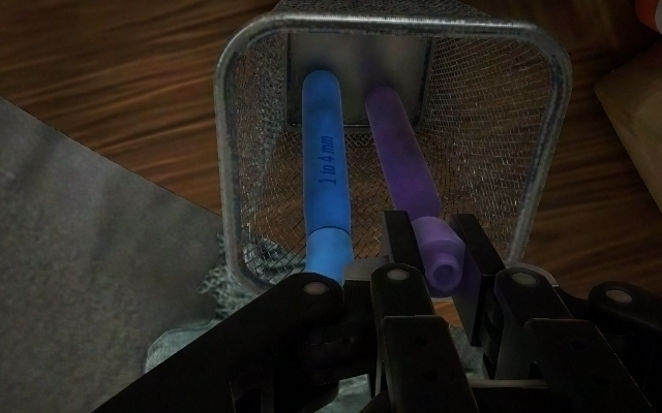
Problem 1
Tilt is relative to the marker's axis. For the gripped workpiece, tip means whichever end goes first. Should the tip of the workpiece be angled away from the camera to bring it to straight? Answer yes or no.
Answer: no

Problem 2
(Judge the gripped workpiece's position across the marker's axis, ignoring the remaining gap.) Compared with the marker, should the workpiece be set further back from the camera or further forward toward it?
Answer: Further back

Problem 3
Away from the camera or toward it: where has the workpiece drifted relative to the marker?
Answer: Toward it

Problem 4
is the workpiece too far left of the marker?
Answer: yes
